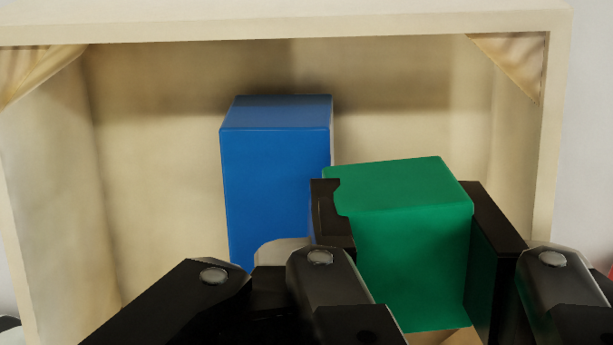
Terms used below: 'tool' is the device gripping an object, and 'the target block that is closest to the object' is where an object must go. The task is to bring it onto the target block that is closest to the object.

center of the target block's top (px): [278, 230]
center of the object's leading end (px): [383, 217]
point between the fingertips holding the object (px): [390, 216]
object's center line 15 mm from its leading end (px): [395, 245]
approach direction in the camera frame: [0.12, -0.39, 0.91]
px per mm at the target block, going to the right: 3.6
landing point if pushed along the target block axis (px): [383, 194]
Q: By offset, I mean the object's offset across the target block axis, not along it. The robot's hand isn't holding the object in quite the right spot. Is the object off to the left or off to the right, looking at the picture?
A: It's off to the right.
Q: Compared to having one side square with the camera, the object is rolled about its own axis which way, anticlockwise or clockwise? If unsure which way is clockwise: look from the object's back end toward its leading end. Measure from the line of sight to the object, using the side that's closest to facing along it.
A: clockwise
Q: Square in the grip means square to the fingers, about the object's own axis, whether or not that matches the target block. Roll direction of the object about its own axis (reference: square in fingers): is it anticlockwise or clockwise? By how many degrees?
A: 6.1 degrees anticlockwise
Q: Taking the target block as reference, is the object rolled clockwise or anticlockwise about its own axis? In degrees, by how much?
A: 2.1 degrees anticlockwise
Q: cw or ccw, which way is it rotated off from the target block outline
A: ccw
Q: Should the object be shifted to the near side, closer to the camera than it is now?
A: No
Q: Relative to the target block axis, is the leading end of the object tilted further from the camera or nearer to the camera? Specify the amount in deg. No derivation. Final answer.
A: 4.3 degrees further
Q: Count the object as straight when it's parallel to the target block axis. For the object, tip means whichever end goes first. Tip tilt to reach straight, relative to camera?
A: 4.3° toward the camera.
